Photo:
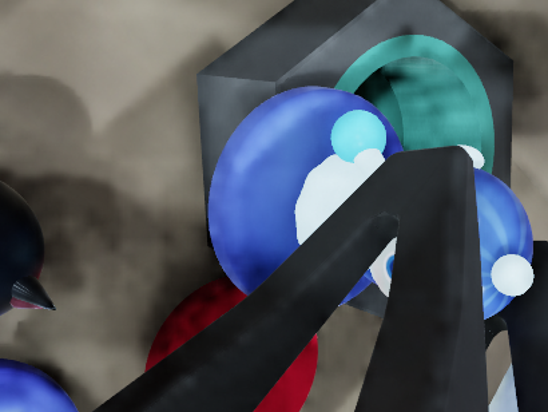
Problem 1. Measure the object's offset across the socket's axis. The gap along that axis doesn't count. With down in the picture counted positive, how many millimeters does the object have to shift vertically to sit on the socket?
-13.0 mm
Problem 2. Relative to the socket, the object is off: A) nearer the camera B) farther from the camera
A
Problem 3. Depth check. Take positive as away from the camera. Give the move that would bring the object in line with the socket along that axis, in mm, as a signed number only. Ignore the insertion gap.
+28.1
